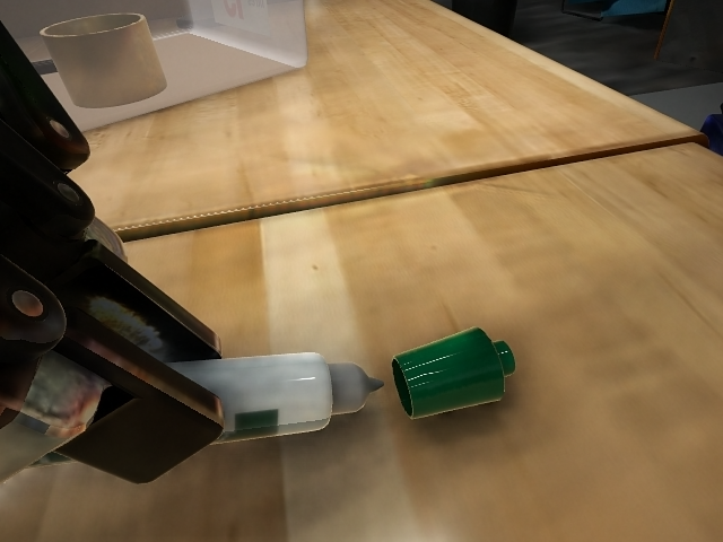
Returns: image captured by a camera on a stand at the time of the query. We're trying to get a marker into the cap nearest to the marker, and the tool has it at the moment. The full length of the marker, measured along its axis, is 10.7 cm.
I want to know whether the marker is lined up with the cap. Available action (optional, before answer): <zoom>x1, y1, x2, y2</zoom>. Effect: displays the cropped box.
<zoom>250, 290, 500, 540</zoom>
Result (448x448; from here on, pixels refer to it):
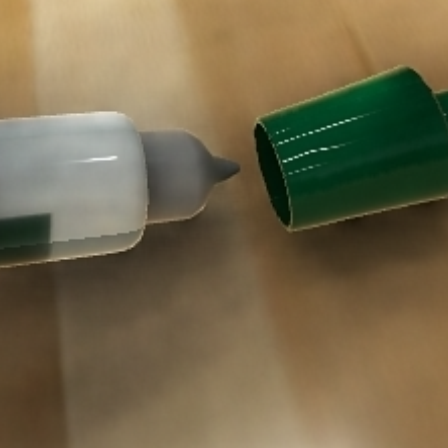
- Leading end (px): (238, 167)
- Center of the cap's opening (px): (271, 174)
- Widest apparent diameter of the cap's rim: 107 px
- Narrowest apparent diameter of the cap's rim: 20 px
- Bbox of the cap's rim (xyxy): [254, 123, 290, 226]
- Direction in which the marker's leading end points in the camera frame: [0.94, -0.02, 0.33]
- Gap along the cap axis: 3.3 mm
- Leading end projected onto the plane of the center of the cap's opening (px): (261, 160)

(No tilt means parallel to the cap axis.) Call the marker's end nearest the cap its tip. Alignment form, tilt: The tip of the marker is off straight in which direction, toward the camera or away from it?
The tip is off straight by 12° away from the camera.

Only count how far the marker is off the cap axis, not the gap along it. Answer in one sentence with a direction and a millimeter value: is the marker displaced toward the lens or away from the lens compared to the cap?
It is displaced 4.4 mm away from the lens.

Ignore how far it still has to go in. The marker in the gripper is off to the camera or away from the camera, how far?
Away from the camera, 4.4 mm.

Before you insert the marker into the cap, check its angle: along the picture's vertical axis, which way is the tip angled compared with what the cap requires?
Down
